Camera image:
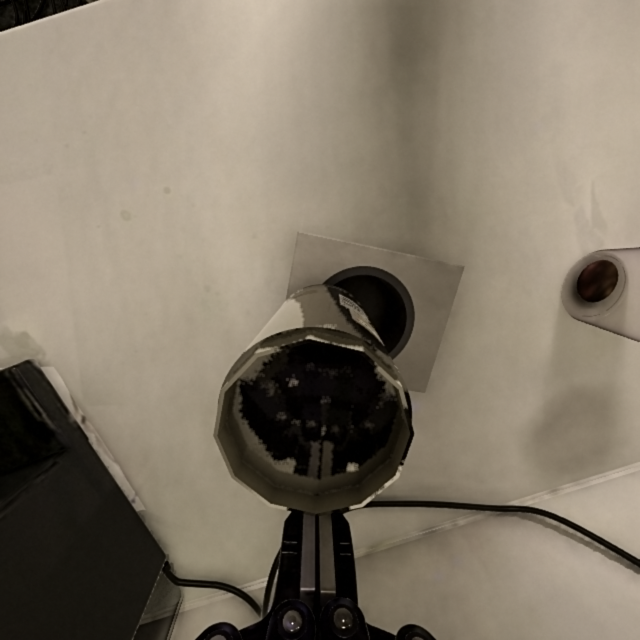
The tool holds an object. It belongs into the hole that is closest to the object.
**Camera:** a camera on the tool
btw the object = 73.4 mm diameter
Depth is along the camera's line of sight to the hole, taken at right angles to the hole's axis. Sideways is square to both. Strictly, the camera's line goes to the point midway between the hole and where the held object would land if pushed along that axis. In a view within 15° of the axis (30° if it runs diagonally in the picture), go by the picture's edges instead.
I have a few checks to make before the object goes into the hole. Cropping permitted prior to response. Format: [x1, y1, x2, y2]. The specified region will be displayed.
[190, 210, 450, 470]
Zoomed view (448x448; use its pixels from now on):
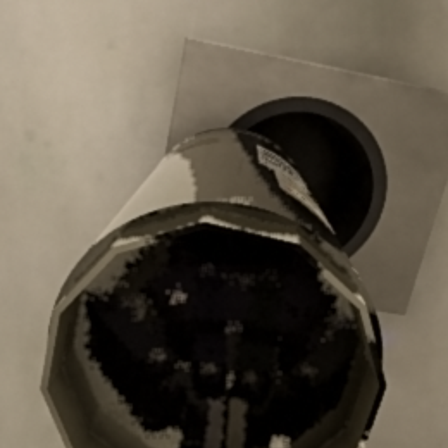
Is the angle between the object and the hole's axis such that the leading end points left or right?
right
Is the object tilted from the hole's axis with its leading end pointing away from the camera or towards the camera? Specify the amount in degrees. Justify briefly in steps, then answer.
Leading end at [226, 208]
50 mm back along its center line: [223, 246]
If it were straight, that would be at [237, 247]
The difference has a component of 7.8 px towards the camera
At about 2.62 px/mm, that's 7.8 / 2.62 = 3.0 mm
Its back end leans asin(3.0 / 50) = 3° that way, so its leading end points away from the camera
=> away, 3°
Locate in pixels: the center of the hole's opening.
[295, 191]
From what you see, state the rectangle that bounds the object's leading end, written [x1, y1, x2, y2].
[146, 127, 307, 282]
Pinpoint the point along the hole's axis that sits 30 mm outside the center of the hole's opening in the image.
[310, 210]
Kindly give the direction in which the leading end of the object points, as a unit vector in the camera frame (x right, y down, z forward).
[0.03, -0.24, 0.97]
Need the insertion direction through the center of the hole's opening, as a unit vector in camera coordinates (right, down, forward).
[-0.07, -0.25, 0.97]
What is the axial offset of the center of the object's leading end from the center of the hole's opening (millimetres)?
6.6 mm
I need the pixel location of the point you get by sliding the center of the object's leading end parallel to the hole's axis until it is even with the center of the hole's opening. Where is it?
[225, 204]
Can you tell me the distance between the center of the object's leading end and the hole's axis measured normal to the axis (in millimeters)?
33.3 mm
